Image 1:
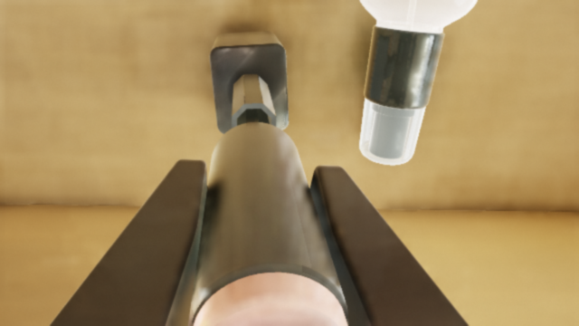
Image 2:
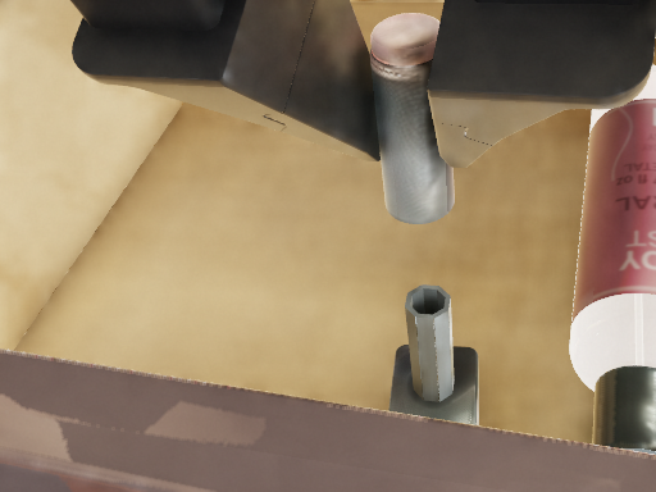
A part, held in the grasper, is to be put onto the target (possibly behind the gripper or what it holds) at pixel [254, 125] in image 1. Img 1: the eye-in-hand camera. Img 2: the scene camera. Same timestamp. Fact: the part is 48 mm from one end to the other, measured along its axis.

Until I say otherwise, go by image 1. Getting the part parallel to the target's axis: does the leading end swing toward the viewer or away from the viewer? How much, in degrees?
0°
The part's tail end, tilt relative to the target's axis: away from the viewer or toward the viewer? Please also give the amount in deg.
0°
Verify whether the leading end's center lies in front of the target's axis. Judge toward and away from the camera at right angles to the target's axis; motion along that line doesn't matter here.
yes
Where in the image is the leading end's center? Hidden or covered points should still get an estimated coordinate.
[255, 164]
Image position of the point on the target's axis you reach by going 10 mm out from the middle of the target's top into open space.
[255, 137]
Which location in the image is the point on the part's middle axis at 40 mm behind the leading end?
[268, 311]
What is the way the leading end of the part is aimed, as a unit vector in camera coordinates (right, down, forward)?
[-0.11, -0.39, 0.91]
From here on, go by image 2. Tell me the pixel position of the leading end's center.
[419, 200]
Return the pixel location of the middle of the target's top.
[427, 301]
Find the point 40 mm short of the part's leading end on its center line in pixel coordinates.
[409, 59]
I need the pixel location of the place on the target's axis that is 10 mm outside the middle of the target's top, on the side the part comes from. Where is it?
[425, 276]
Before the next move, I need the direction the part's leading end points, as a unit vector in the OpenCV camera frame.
[0.14, 0.71, 0.69]
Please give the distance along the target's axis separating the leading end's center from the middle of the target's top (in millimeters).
34 mm
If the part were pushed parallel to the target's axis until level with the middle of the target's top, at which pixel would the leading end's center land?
[426, 292]
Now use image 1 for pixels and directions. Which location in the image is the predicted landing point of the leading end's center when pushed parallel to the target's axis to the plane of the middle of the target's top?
[251, 114]
